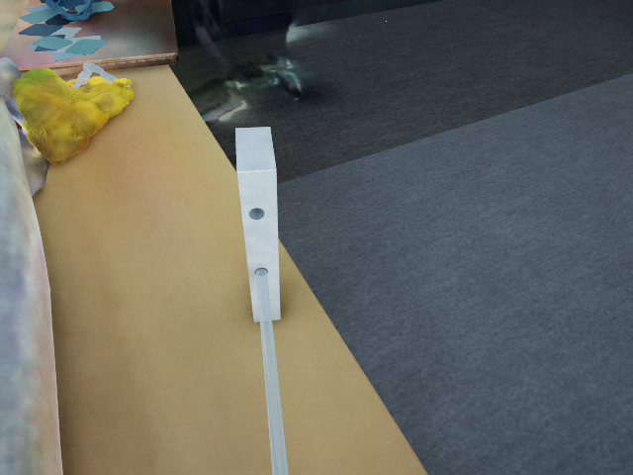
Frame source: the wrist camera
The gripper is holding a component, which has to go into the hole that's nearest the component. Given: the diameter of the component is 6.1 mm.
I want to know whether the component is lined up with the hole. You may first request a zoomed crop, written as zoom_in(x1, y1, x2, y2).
zoom_in(210, 230, 310, 330)
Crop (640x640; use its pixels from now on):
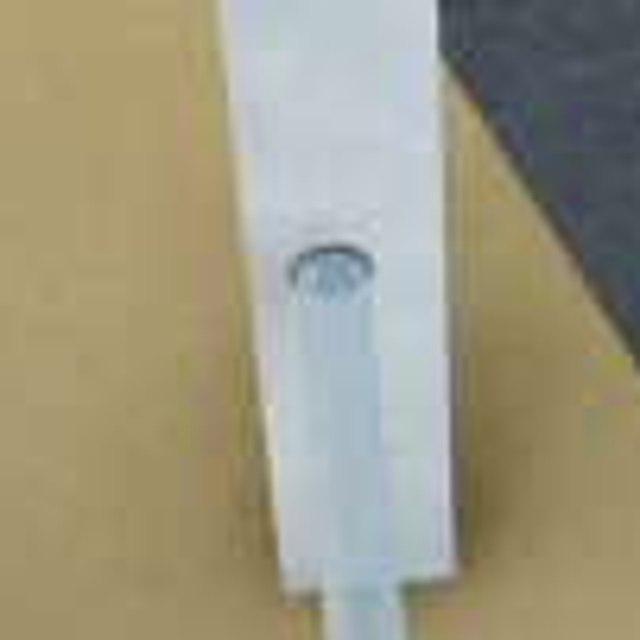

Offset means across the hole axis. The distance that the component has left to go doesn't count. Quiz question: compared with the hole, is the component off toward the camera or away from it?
Toward it

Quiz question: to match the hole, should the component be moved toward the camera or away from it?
Away from it

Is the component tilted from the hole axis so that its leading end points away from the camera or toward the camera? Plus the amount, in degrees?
Away, 1°

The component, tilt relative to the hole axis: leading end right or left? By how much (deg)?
Left, 1°

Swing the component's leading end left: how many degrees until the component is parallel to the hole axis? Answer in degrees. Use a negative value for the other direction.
-1

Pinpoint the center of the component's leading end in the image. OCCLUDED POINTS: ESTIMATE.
[332, 277]

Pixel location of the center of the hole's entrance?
[330, 272]

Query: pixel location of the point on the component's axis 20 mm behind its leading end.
[349, 459]

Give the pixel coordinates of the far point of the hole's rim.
[332, 300]

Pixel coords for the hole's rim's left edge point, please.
[284, 276]

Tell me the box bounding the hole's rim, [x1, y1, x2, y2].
[285, 243, 375, 300]

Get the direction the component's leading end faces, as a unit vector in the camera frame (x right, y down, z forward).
[-0.16, -0.70, 0.69]

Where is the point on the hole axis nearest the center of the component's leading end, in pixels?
[332, 303]

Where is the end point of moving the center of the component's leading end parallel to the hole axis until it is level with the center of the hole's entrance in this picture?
[329, 247]

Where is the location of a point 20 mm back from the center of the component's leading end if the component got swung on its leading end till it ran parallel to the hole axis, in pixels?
[347, 463]

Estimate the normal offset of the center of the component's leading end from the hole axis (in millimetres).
3.6 mm
